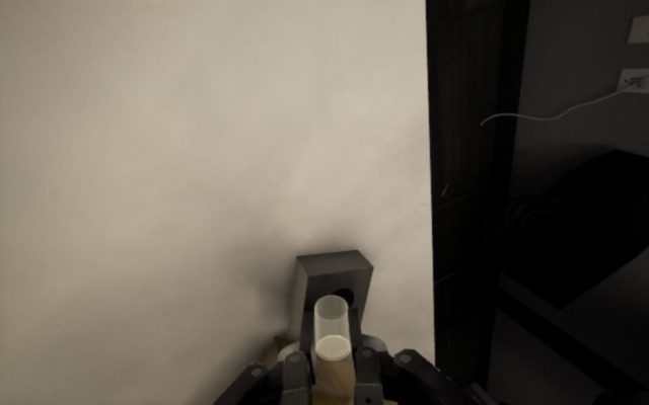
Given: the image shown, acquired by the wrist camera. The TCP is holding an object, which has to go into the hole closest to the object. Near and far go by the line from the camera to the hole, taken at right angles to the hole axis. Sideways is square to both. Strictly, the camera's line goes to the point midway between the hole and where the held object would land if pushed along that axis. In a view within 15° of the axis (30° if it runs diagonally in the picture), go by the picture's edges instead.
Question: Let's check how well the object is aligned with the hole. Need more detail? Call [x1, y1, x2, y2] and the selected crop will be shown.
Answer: [280, 260, 390, 370]
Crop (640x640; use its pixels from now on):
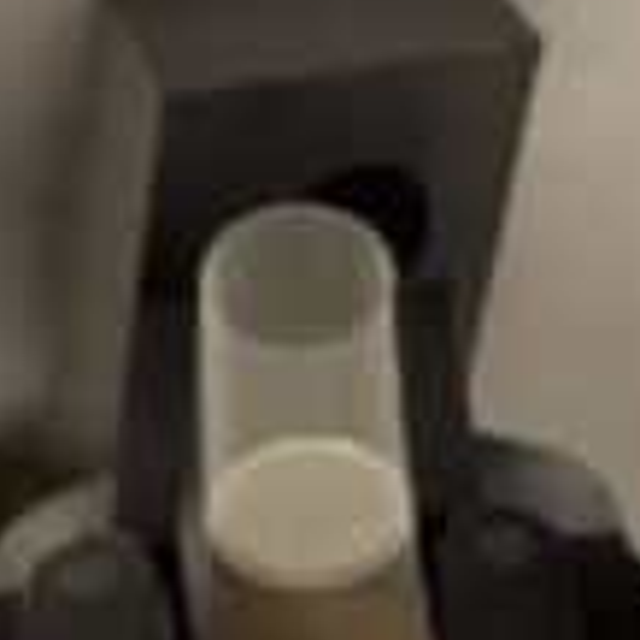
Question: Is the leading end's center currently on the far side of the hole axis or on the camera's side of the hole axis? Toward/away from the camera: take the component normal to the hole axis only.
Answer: camera's side
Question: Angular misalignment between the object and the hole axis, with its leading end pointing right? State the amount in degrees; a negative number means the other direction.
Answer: 20
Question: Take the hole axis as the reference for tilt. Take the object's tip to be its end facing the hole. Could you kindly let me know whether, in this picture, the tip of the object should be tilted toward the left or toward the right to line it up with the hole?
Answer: The tip should be tilted toward the left.
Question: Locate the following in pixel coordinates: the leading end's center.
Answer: (297, 280)
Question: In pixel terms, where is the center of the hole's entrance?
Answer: (345, 246)
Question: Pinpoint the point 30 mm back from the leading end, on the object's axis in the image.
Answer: (307, 493)
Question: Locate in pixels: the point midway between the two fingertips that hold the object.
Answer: (303, 372)
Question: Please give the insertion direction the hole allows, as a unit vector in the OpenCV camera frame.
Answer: [-0.39, -0.37, 0.84]
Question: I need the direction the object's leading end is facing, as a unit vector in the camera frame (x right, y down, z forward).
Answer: [-0.01, -0.41, 0.91]
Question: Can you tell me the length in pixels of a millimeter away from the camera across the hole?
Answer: 5.5
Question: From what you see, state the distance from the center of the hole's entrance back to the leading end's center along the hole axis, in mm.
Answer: 4.8 mm
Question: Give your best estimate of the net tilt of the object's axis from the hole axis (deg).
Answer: 22°
